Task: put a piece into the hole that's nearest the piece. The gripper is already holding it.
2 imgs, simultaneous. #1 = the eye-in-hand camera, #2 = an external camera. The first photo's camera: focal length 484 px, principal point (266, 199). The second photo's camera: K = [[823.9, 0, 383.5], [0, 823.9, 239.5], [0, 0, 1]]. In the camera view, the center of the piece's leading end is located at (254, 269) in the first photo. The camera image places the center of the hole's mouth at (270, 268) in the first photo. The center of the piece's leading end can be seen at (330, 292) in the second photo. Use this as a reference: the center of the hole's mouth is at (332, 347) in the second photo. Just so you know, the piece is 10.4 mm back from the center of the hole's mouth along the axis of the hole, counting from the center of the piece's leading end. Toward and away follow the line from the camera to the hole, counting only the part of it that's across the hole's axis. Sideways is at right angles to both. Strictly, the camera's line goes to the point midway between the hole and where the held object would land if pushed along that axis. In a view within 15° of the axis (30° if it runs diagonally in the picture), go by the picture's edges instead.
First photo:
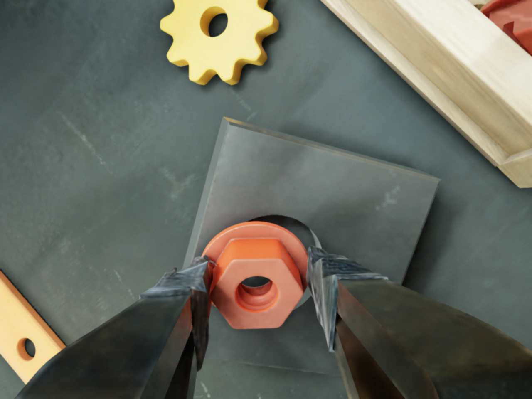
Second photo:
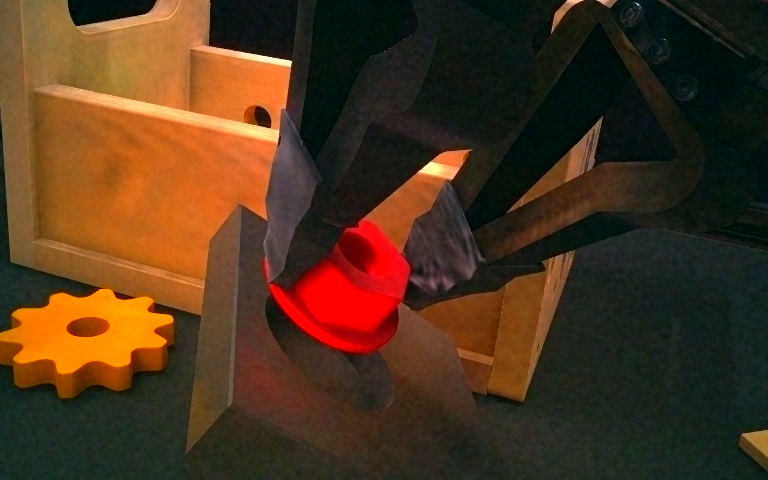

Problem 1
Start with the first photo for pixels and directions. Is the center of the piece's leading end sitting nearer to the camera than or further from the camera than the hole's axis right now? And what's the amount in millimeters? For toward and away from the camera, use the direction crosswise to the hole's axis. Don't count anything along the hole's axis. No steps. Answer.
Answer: 7.4 mm nearer
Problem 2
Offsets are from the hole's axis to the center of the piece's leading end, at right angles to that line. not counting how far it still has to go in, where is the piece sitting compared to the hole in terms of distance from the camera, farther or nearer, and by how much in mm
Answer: nearer, 7.4 mm
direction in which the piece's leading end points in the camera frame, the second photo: [-0.56, 0.66, 0.49]
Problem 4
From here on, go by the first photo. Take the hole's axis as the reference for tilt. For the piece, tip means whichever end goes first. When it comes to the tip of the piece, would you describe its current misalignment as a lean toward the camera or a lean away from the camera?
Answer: Toward
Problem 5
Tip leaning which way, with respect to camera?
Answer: Toward the camera.
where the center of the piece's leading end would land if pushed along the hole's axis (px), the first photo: (248, 256)
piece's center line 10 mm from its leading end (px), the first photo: (256, 288)
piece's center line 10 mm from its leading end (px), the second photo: (354, 263)
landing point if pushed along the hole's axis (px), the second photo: (302, 324)
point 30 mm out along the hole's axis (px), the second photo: (415, 255)
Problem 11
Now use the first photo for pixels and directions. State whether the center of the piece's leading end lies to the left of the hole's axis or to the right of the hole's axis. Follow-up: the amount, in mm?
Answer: 4.8 mm left
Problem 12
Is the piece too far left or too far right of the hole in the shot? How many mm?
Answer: Left, 4.8 mm
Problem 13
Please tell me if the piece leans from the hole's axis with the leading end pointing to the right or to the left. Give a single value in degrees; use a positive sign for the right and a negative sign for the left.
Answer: 11
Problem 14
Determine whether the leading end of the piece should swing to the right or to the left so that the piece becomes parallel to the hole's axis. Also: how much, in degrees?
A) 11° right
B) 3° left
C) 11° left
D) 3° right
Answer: C
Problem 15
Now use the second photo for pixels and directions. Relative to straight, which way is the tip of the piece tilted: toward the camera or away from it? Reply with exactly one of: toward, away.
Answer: away
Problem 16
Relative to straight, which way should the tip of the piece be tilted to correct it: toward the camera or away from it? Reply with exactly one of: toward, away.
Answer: toward
